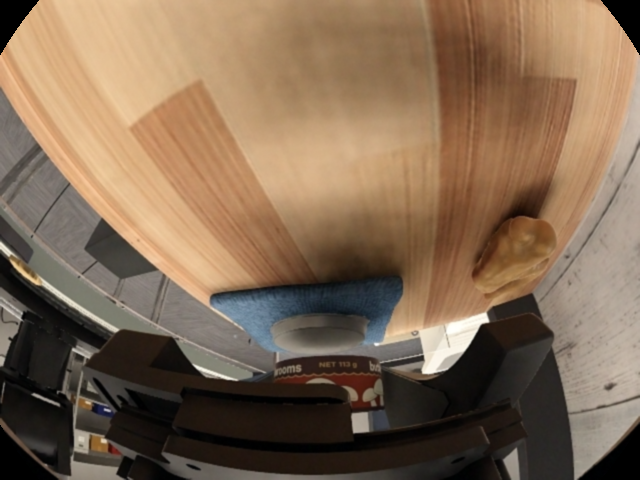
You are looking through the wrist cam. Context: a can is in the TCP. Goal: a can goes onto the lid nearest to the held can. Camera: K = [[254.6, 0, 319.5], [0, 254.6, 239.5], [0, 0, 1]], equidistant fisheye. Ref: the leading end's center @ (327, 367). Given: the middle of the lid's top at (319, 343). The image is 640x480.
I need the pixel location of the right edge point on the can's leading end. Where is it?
(379, 363)
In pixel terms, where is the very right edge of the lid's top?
(365, 340)
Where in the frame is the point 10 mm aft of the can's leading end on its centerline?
(328, 382)
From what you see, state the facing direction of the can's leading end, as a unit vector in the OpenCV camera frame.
[-0.02, -0.77, 0.64]
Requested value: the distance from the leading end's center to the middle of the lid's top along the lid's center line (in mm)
18.7
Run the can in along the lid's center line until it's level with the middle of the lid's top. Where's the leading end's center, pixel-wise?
(326, 339)
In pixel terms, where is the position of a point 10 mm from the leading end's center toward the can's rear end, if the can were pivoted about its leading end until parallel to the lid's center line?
(328, 382)
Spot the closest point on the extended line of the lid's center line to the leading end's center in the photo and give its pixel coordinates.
(320, 369)
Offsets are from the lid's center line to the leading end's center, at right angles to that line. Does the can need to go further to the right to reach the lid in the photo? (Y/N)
N
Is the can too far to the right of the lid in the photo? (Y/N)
Y
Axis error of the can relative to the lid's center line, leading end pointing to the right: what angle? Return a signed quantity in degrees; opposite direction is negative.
+1
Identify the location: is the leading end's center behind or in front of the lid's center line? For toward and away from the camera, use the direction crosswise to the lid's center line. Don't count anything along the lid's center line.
in front
